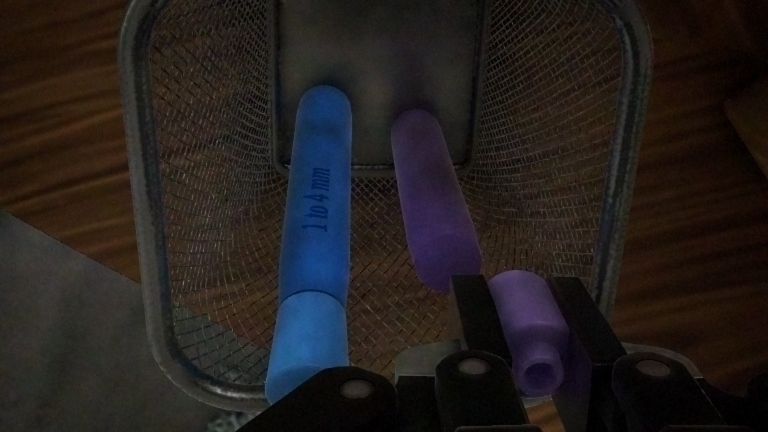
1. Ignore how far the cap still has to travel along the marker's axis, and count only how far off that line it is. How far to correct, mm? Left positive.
11.8 mm
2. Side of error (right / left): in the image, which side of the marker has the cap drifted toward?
Right
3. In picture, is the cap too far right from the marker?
Yes
